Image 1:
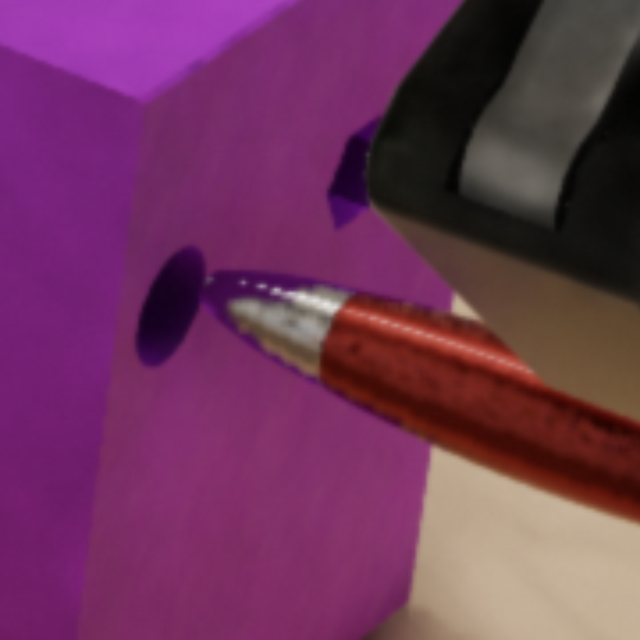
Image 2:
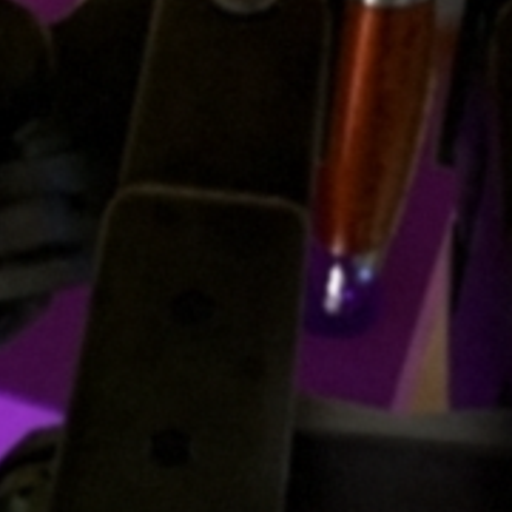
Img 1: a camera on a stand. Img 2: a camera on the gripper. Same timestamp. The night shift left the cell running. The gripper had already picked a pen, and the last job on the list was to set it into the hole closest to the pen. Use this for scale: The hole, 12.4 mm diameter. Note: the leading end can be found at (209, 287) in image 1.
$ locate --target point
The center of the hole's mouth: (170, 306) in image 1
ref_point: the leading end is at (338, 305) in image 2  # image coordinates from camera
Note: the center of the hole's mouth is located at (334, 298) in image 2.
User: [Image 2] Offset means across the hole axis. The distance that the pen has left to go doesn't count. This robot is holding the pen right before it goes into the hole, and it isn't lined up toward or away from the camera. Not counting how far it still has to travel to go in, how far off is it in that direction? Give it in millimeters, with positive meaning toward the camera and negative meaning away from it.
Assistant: +5 mm

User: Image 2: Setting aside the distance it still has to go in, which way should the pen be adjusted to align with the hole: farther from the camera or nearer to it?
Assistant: Farther

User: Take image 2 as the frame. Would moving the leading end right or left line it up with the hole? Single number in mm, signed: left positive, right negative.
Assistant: 1

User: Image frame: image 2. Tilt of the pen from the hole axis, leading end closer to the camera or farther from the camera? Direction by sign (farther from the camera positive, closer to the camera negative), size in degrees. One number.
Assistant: 1

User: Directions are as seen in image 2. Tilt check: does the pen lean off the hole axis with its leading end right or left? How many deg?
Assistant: 0°

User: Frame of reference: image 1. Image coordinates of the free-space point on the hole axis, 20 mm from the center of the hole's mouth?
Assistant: (349, 380)

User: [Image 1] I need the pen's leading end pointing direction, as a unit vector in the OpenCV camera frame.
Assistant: [-0.84, -0.33, 0.43]

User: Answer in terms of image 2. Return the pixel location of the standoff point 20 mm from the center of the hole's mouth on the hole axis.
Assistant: (350, 187)

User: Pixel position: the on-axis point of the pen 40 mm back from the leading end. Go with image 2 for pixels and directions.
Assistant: (374, 63)

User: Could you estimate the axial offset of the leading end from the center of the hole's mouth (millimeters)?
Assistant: 5 mm

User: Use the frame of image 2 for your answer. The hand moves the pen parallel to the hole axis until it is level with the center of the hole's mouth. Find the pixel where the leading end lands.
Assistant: (335, 328)

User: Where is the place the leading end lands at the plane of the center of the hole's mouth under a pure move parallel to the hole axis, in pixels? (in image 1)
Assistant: (169, 271)

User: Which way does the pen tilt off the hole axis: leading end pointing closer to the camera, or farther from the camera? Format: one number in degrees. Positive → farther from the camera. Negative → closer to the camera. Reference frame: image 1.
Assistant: 1

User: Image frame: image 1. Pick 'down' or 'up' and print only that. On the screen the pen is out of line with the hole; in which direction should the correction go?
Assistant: down

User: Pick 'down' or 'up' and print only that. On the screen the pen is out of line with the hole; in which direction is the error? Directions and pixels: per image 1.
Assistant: up
